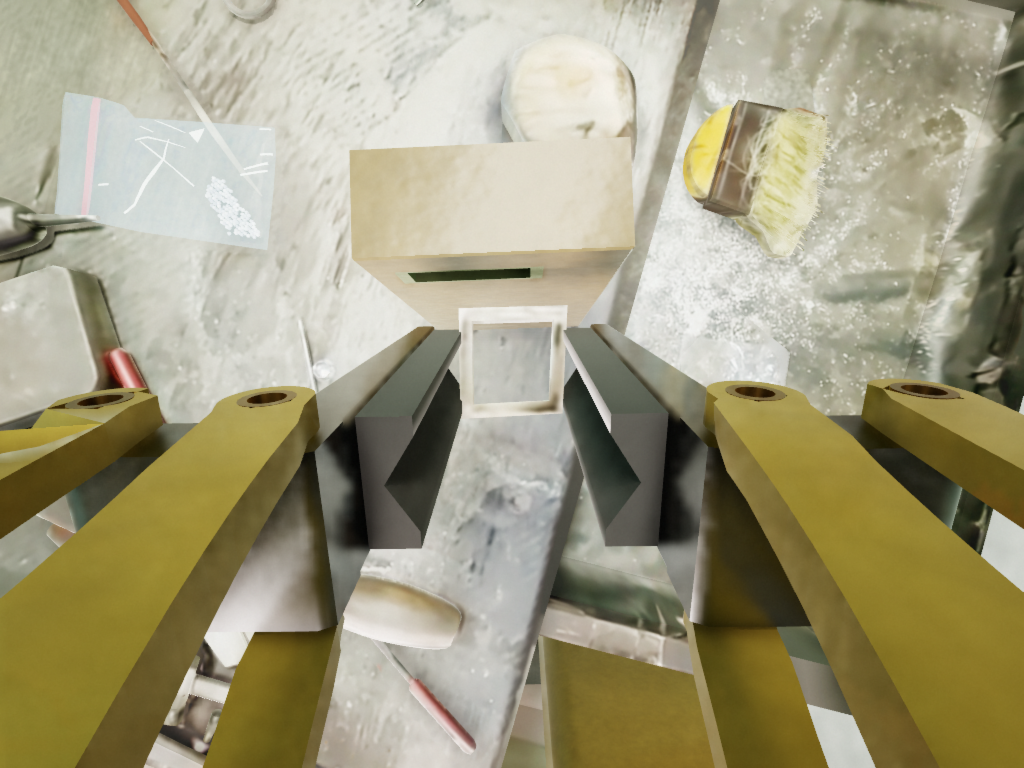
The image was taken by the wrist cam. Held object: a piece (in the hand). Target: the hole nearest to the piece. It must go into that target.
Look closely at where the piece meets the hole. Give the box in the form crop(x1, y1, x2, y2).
crop(370, 110, 730, 470)
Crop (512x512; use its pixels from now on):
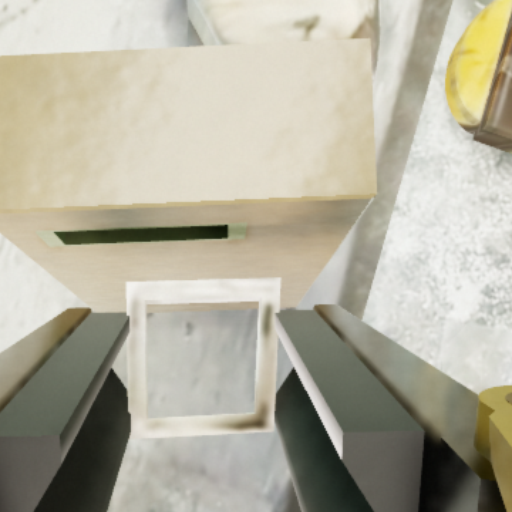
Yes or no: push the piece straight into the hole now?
No. Twist the piece 2° counterclockwise, as seen from its tail end. Shift the piece 10.8 mm left and 3.4 mm to the far side. Then slide it straight in.
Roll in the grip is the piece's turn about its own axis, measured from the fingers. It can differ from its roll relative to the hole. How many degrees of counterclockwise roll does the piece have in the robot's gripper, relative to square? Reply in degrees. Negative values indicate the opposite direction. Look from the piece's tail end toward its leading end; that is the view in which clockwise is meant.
-1
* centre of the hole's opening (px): (143, 235)
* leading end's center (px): (203, 282)
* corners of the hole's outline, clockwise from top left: (53, 231), (228, 224), (228, 238), (65, 245)
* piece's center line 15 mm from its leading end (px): (205, 363)
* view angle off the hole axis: 75°
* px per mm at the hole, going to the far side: 1.4
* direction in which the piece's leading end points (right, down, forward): [-0.03, -1.00, 0.00]
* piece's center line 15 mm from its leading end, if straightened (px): (206, 363)
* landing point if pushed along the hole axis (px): (201, 229)
